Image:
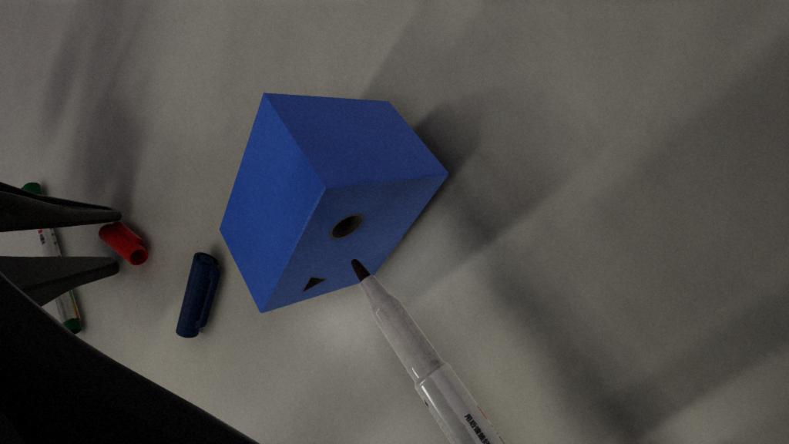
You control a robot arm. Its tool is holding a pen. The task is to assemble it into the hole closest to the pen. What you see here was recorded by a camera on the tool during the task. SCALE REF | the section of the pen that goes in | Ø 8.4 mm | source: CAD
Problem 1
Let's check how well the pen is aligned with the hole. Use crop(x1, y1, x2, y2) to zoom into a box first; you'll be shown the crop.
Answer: crop(270, 200, 460, 390)
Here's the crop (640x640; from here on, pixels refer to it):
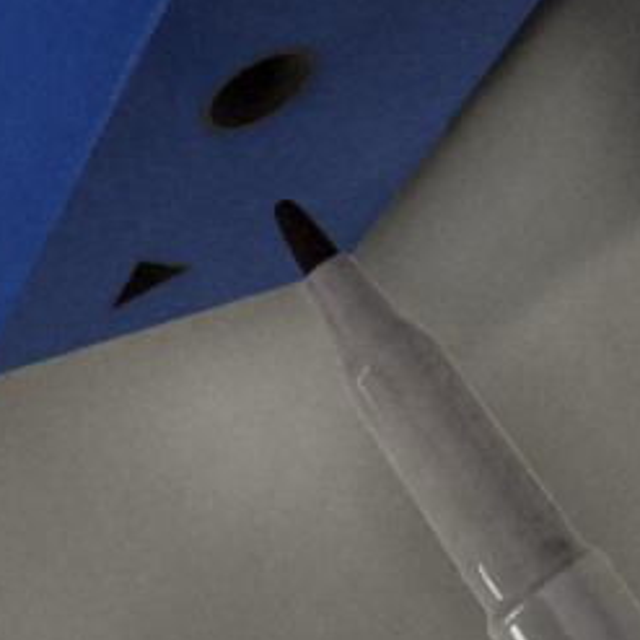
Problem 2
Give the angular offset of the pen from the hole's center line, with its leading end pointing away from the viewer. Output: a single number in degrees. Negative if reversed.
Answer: -3.6
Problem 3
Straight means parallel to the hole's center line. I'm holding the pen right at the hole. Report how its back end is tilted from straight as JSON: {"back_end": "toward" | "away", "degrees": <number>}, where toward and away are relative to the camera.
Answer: {"back_end": "away", "degrees": 3.6}
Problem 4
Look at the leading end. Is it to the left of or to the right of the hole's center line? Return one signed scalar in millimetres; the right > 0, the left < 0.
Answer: -3.5
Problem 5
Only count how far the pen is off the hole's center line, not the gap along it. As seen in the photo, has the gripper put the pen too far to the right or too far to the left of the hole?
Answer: It has put it too far to the left.
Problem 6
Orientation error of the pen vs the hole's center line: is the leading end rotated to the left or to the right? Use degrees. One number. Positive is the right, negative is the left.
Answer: -1.8
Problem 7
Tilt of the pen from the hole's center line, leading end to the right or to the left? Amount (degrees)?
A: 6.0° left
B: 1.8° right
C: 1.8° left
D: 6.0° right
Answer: C
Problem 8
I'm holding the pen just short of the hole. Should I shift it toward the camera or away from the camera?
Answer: I should shift it toward the camera.
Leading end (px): [279, 202]
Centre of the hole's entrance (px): [260, 91]
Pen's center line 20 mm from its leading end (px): [418, 405]
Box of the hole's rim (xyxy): [210, 53, 308, 127]
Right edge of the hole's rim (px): [307, 61]
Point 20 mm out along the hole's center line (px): [389, 291]
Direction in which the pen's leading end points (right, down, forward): [-0.57, -0.75, 0.34]
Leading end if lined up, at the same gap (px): [304, 158]
